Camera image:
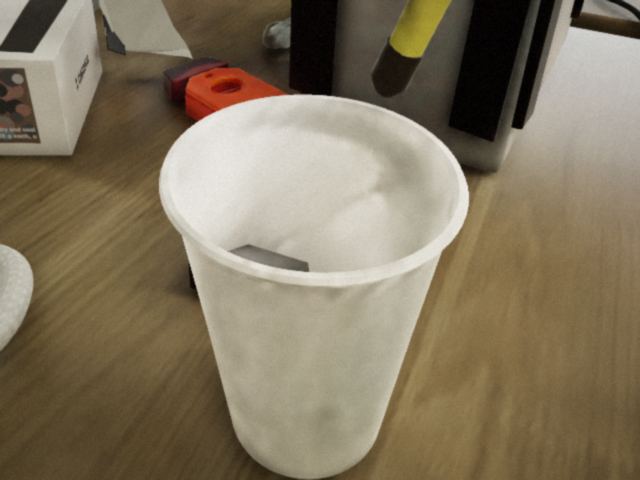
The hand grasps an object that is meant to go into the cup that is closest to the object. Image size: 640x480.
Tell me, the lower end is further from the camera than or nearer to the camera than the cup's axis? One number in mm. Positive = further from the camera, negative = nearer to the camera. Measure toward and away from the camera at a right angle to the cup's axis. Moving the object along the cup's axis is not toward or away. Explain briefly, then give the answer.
Lower end at [384, 89], cup at [312, 171]
Gap along the axis ≈ 17.6 mm
Pushed straight in, it lands at [378, 142]
Its miss has a component of 34.4 px further from the camera
Scale that way ≈ 1.79 px/mm
Offset = 34.4 / 1.79 = 19.2 mm
=> 19.2

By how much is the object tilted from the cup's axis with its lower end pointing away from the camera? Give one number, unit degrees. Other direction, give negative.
1

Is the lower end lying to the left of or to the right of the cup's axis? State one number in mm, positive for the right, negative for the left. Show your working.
Lower end at [384, 89], cup at [312, 171]
Gap along the axis ≈ 17.6 mm
Pushed straight in, it lands at [378, 142]
Its miss has a component of 62.7 px to the right
Scale that way ≈ 3.45 px/mm
Offset = 62.7 / 3.45 = 18.2 mm
=> 18.2
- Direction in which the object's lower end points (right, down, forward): [-0.36, 0.71, 0.61]
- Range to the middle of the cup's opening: 19.6 cm
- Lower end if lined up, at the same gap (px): [316, 115]
